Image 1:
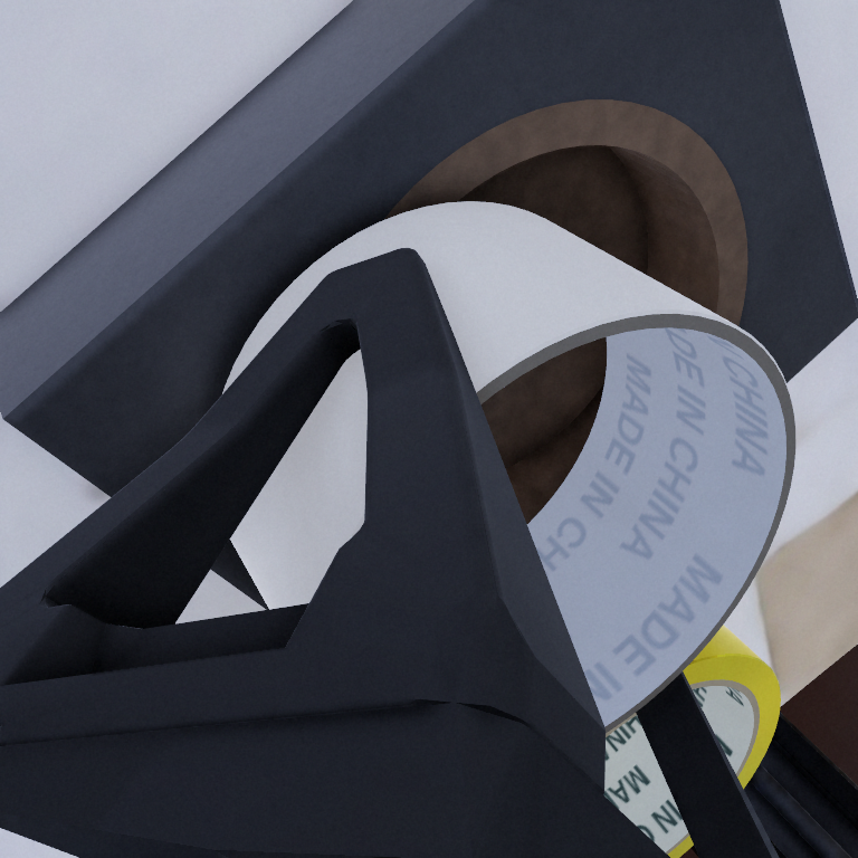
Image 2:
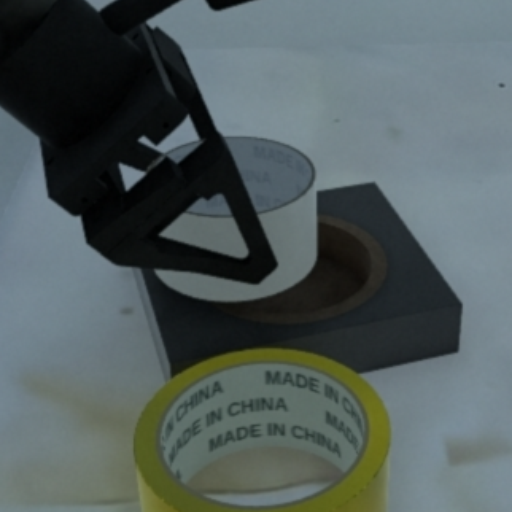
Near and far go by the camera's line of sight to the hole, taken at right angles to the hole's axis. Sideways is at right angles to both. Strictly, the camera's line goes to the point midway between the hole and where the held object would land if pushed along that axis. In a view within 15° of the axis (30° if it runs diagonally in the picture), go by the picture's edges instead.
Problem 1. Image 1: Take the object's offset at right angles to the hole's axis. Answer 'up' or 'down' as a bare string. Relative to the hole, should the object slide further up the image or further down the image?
up
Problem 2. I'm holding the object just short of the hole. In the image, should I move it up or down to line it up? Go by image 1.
up
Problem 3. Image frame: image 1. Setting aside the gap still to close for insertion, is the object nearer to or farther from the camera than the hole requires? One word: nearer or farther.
nearer
